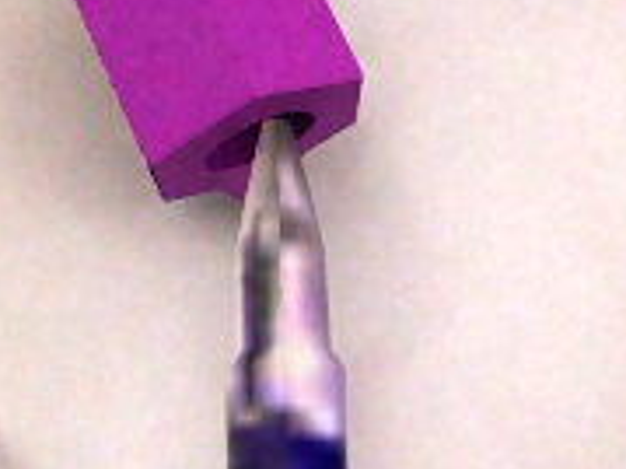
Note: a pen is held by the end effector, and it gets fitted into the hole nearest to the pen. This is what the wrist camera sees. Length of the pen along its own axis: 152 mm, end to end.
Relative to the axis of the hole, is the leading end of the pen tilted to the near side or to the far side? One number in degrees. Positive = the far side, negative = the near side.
3

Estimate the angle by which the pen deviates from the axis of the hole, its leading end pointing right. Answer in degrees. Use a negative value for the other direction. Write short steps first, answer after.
Leading end at (276, 123)
30 mm back along its center line: (287, 408)
If it were straight, that would be at (396, 383)
The difference has a component of 109.2 px left
At about 9.99 px/mm, that's 109.2 / 9.99 = 10.9 mm
Its tail end leans asin(10.9 / 30) = 21° that way, so its leading end points right
Answer: 21

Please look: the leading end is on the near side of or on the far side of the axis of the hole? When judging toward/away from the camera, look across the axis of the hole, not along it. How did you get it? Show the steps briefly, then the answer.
Leading end at (276, 123), hole at (259, 142)
Gap along the axis ≈ 0.8 mm
Pushed straight in, it lands at (273, 116)
Its miss has a component of 17.9 px to the near side
Scale that way ≈ 2.9 px/mm
Offset = 17.9 / 2.9 = 6.2 mm
Answer: Near side
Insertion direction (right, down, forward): [-0.41, -0.91, 0.02]
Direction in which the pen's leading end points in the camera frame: [-0.04, -1.00, 0.03]
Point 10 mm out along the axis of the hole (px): (296, 221)
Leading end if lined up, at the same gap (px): (262, 148)
